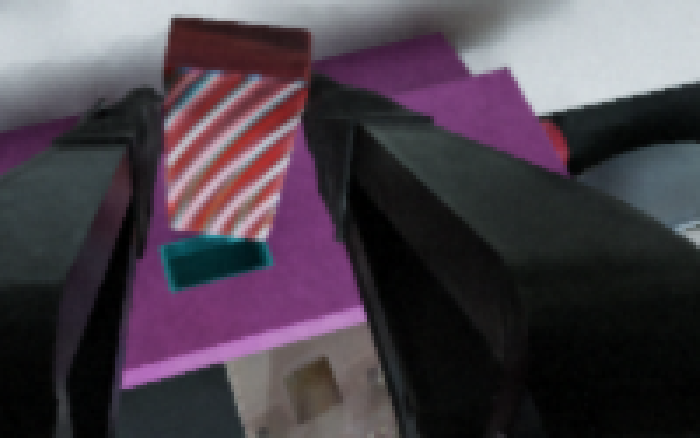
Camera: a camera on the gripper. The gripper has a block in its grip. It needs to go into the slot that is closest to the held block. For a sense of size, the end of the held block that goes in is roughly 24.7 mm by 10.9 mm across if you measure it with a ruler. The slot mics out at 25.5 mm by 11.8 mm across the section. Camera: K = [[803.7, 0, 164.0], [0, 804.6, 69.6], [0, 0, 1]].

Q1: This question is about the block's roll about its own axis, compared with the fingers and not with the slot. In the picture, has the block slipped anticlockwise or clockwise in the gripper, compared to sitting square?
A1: clockwise
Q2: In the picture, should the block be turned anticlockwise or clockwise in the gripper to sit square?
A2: anticlockwise
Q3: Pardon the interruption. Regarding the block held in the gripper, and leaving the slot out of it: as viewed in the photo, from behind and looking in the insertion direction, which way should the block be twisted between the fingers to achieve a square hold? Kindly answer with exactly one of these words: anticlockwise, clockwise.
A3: anticlockwise
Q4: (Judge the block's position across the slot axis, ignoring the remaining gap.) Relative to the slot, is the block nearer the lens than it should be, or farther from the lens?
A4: Farther
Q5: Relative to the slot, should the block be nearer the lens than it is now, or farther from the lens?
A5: Nearer
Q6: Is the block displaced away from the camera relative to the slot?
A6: Yes
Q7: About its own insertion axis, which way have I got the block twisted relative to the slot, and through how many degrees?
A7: Clockwise, through 22 degrees.
